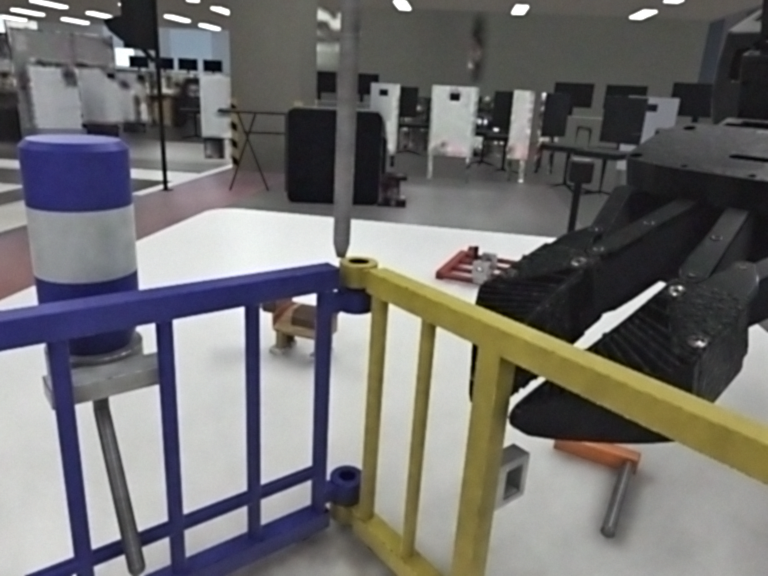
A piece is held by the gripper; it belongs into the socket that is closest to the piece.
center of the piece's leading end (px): (341, 256)
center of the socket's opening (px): (358, 261)
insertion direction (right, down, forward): [-0.06, 0.95, 0.32]
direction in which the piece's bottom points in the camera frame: [-0.07, 0.90, 0.42]
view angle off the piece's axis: 68°
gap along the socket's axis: 2 mm
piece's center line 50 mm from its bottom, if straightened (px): (346, 107)
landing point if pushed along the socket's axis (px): (340, 261)
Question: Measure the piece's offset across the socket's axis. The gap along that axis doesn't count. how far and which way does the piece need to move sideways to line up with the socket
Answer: 6 mm right
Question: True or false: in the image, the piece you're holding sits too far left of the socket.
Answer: True
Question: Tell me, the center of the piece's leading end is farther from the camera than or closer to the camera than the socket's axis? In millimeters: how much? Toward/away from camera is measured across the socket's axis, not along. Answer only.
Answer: closer, 2 mm
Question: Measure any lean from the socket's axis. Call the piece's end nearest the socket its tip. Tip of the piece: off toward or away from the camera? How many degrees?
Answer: Away, 6°
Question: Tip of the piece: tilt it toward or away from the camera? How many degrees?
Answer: Toward, 6°
